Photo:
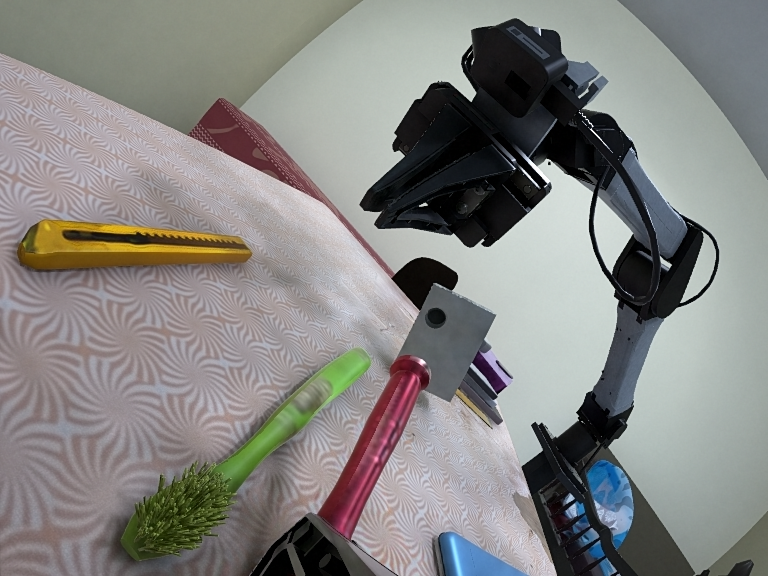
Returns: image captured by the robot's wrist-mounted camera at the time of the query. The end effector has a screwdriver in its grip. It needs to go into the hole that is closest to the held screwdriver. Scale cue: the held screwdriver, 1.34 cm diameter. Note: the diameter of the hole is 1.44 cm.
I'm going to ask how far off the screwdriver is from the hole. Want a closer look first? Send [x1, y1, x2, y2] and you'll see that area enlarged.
[290, 240, 510, 460]
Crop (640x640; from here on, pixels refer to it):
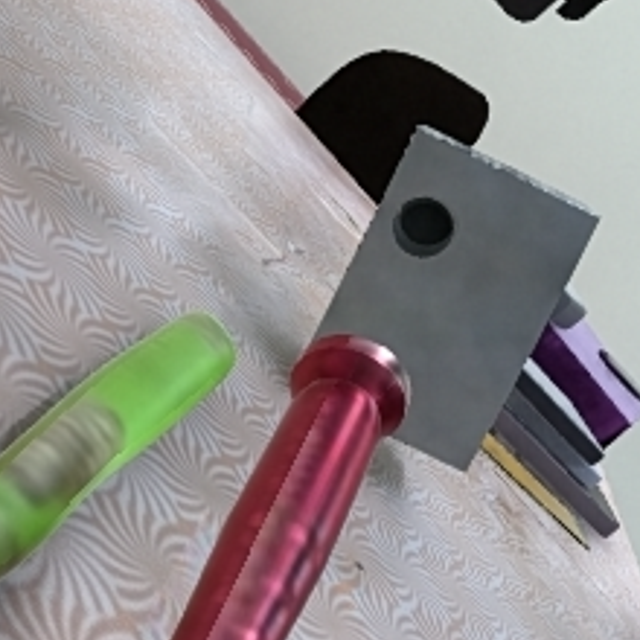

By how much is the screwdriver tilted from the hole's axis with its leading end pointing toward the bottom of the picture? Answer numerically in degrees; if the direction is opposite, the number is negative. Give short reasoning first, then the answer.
Leading end at (355, 378)
30 mm back along its center line: (265, 564)
If it were straight, that would be at (318, 458)
The difference has a component of 121.2 px toward the bottom of the picture
At about 10.18 px/mm, that's 121.2 / 10.18 = 11.9 mm
Its rear end leans asin(11.9 / 30) = 23° that way, so its leading end points toward the top of the picture
Answer: -23

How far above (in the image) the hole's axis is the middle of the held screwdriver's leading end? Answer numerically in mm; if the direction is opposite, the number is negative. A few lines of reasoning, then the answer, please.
Leading end at (355, 378), hole at (423, 227)
Gap along the axis ≈ 140.0 mm
Pushed straight in, it lands at (418, 238)
Its miss has a component of 10.8 px toward the bottom of the picture
Scale that way ≈ 4.18 px/mm
Offset = 10.8 / 4.18 = 2.6 mm
Answer: -2.6

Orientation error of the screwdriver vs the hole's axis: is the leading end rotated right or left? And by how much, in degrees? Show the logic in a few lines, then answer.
Leading end at (355, 378)
30 mm back along its center line: (265, 564)
If it were straight, that would be at (318, 458)
The difference has a component of 58.1 px left
At about 10.97 px/mm, that's 58.1 / 10.97 = 5.3 mm
Its rear end leans asin(5.3 / 30) = 10° that way, so its leading end points right
Answer: 10° right

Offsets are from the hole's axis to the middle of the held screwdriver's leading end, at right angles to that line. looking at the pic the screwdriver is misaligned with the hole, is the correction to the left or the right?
to the right

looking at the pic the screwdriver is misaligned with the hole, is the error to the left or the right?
to the left

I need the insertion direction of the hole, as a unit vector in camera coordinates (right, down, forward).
[0.18, -0.03, 0.98]

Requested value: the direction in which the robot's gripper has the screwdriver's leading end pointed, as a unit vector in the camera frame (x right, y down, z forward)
[0.34, -0.42, 0.84]

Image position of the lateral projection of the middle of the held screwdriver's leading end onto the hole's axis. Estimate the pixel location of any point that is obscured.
(365, 356)
